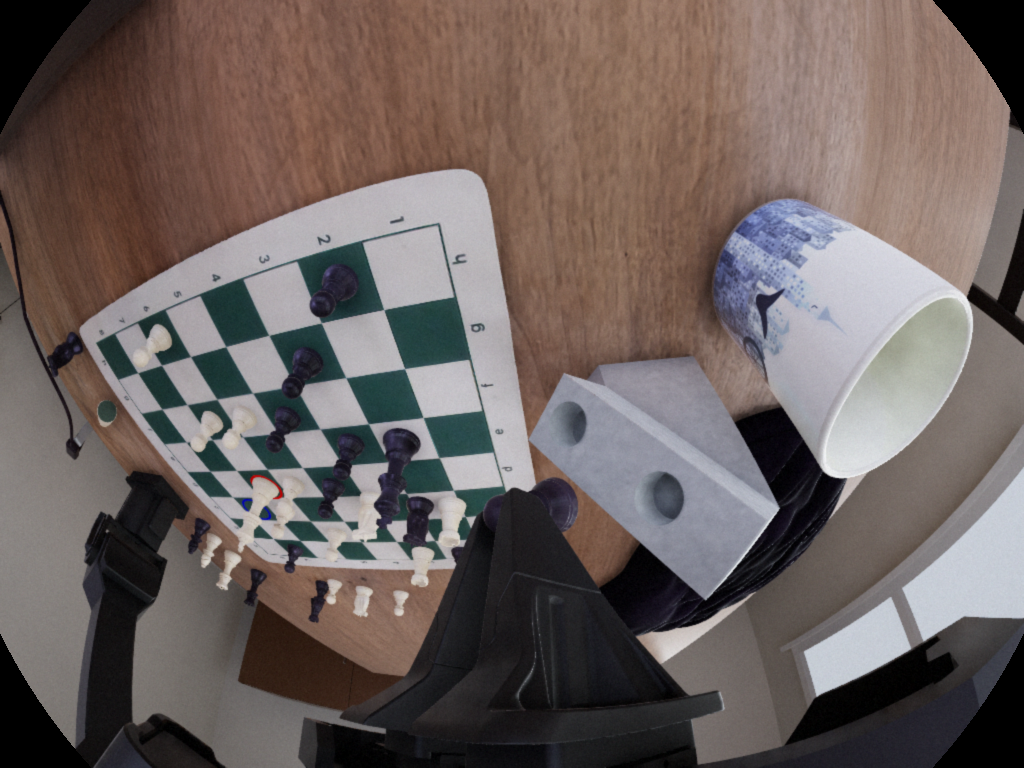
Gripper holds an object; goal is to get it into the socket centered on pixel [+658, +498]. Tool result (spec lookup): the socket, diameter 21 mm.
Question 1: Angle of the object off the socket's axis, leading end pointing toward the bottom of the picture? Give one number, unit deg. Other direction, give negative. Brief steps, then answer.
Leading end at (554, 505)
30 mm back along its center line: (492, 515)
If it were straight, that would be at (491, 510)
The difference has a component of 4.9 px toward the bottom of the picture
At about 3.34 px/mm, that's 4.9 / 3.34 = 1.5 mm
Its tail end leans asin(1.5 / 30) = 3° that way, so its leading end points toward the top of the picture
Final answer: -3
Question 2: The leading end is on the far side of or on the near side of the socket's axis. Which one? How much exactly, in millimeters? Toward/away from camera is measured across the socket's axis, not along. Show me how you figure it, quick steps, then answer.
Leading end at (554, 505), socket at (658, 498)
Gap along the axis ≈ 32.6 mm
Pushed straight in, it lands at (603, 499)
Its miss has a component of 54.8 px to the far side
Scale that way ≈ 2.21 px/mm
Offset = 54.8 / 2.21 = 24.8 mm
Final answer: far side, 24.8 mm
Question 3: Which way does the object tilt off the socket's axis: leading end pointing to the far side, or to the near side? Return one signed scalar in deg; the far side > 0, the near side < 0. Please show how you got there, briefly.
If it were straight, the object would be seen about 38° from end-on
It's seen about 38° from end-on
Its tail end leans 38 - 38 = 0°
Final answer: 0
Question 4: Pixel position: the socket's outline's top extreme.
(654, 471)
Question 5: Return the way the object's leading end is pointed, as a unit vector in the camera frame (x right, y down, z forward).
[0.69, 0.12, 0.71]
